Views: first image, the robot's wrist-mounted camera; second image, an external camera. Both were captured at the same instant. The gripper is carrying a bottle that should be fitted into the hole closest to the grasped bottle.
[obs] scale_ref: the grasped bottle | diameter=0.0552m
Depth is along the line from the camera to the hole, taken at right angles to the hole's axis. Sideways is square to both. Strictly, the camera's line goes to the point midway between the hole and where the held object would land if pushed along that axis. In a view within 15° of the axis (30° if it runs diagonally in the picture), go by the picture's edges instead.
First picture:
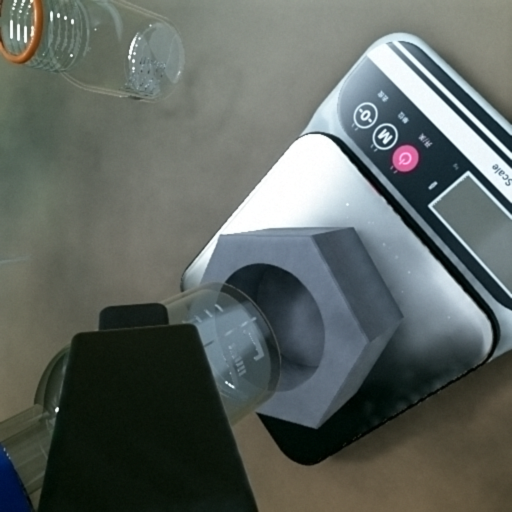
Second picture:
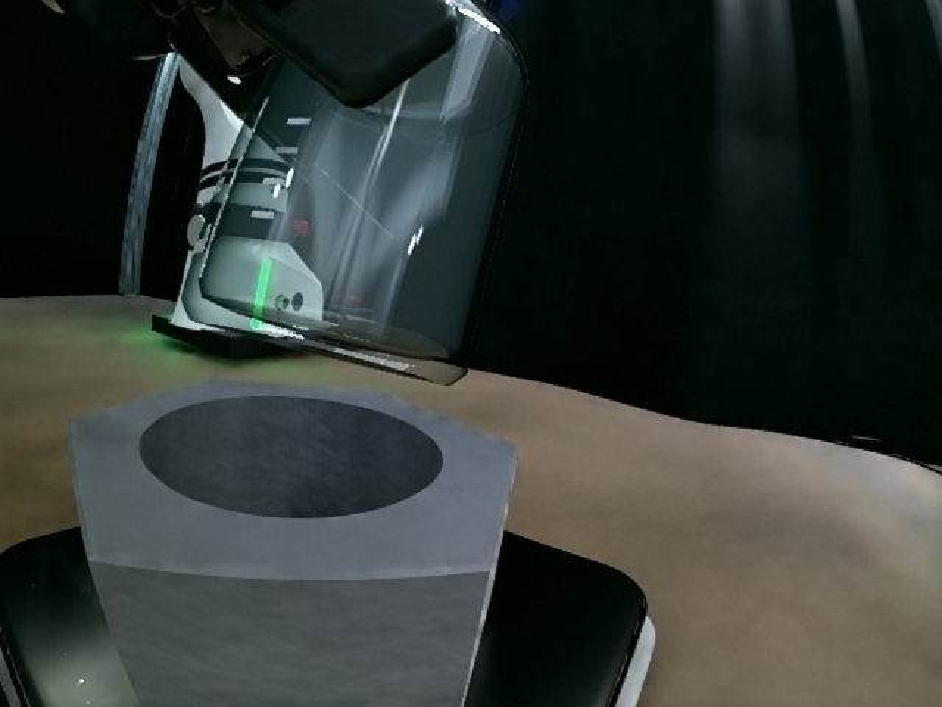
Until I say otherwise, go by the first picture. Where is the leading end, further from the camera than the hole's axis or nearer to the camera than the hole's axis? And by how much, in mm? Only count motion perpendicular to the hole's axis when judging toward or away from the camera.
further, 5 mm

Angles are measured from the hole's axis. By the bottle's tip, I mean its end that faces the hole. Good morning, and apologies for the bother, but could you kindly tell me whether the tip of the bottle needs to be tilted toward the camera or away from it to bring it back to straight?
Away

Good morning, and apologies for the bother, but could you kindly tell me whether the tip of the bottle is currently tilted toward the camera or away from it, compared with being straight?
Toward

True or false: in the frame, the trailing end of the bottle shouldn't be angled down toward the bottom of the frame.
True

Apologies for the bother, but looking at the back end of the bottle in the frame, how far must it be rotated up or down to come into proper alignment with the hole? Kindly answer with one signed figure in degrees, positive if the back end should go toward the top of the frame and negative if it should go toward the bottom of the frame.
+5°

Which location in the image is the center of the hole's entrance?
(265, 327)

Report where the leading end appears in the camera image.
(235, 340)

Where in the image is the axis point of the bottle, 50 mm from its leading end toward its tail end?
(132, 400)

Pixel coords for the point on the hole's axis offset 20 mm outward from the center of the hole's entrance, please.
(238, 340)

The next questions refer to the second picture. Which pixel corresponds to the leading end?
(319, 354)

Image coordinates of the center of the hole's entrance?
(291, 439)

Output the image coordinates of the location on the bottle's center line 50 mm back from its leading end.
(391, 119)

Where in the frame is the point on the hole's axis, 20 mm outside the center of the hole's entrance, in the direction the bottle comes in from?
(296, 334)

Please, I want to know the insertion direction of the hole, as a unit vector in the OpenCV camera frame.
[-0.14, 0.98, 0.15]

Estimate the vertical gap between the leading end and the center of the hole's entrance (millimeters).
16 mm

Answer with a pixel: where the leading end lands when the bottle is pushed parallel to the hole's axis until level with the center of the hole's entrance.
(314, 437)

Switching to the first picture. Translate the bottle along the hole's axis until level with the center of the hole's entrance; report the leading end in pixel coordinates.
(257, 330)
